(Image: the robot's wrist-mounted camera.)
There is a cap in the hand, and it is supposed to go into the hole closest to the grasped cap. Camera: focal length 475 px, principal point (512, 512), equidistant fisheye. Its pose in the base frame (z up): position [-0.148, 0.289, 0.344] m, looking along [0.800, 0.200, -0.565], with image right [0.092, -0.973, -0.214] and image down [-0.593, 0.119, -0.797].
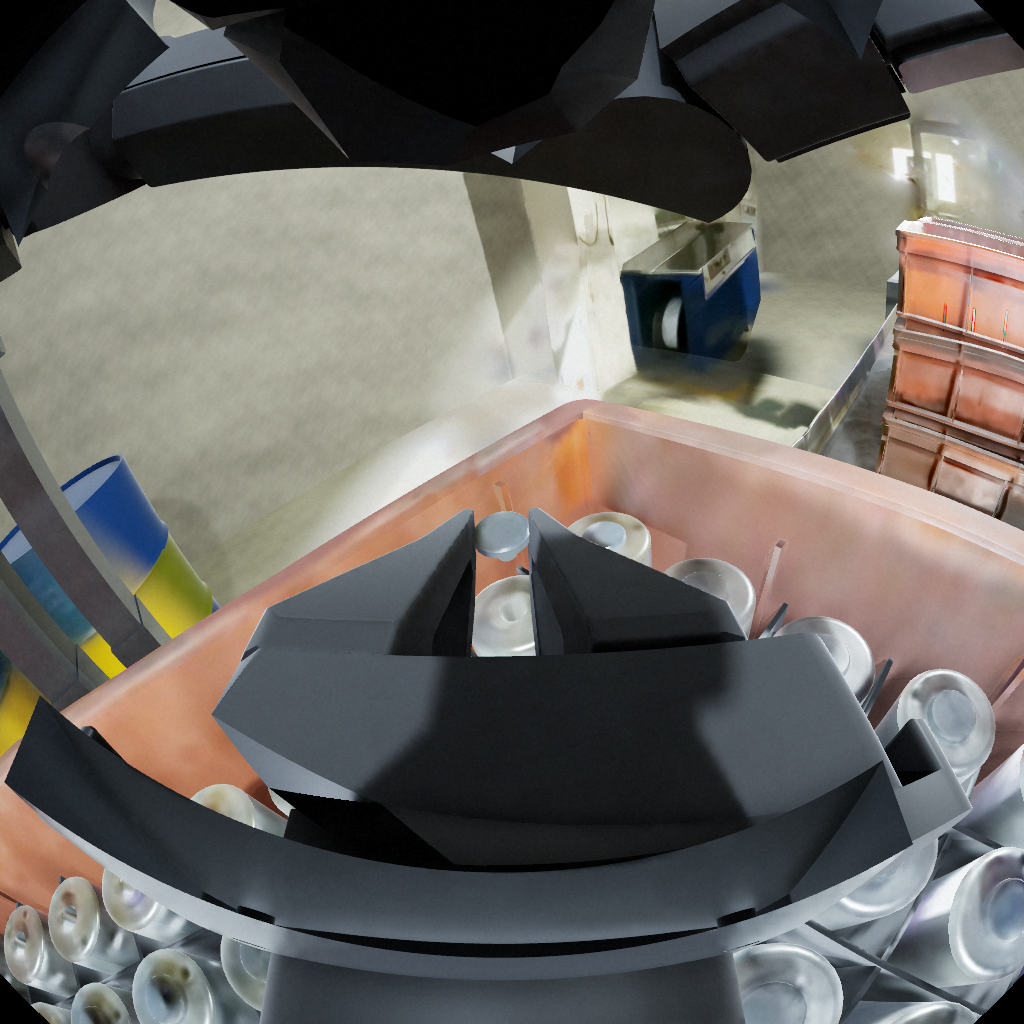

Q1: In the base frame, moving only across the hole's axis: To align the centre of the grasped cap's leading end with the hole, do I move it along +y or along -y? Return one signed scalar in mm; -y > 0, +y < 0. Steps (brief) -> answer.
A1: Move right ≈ -3.1 mm, along [0.30, -0.95, 0.00]
Move farther from the camera ≈ 3.7 mm, along [0.95, 0.30, 0.00]
y: -3.1 × -0.95 + 3.7 × 0.3 = 4.1 mm
=> -4.1

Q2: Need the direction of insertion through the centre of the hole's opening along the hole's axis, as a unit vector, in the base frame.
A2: [0.00, 0.00, -1.00]

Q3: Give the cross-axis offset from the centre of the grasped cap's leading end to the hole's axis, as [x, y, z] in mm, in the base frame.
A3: [2.6, 4.1, 0.0]

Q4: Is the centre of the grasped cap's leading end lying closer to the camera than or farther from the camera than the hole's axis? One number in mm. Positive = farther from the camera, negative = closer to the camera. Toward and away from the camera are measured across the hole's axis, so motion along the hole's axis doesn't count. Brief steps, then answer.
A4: Lower end at (507, 554), hole at (513, 610)
Gap along the axis ≈ 25.6 mm
Pushed straight in, it lands at (525, 615)
Its miss has a component of 8.4 px closer to the camera
Scale that way ≈ 2.28 px/mm
Offset = 8.4 / 2.28 = 3.7 mm
=> -3.7
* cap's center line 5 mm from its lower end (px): (504, 542)
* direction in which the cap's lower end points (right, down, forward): [0.17, 0.74, 0.65]
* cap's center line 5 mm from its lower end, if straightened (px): (503, 540)
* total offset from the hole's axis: 4.8 mm
